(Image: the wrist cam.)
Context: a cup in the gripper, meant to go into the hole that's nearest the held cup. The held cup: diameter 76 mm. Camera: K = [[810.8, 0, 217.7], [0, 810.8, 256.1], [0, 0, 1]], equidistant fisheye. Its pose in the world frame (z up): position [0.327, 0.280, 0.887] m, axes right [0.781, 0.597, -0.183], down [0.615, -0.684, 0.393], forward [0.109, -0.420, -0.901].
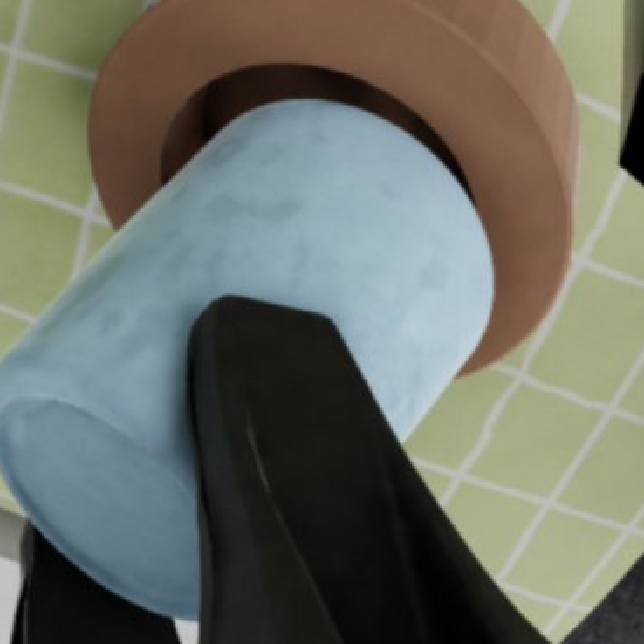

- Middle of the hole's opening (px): (311, 215)
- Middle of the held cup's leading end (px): (331, 259)
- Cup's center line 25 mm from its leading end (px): (277, 318)
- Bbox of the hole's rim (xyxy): [160, 63, 478, 336]
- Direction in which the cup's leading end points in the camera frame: [0.53, -0.48, 0.70]
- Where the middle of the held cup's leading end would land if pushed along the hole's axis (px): (341, 237)
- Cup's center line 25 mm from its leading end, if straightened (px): (293, 336)
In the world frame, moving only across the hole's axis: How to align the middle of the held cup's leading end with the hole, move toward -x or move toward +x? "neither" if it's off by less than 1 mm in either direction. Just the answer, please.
-x
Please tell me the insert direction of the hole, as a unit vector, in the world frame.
[0.00, 0.39, -0.92]
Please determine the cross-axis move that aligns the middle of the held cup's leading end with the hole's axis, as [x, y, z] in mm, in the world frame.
[-8.7, -0.6, -0.2]
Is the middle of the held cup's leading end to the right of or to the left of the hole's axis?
Right
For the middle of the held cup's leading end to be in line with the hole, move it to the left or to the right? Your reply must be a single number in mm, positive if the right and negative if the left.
-8.6
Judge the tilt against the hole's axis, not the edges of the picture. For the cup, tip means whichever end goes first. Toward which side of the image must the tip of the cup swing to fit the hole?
Left
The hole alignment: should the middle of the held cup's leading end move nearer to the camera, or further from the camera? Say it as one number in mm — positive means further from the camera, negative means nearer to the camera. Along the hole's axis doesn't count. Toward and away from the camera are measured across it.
-1.8
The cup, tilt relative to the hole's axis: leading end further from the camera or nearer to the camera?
Further
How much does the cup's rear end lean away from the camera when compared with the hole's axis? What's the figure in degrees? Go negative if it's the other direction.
-5
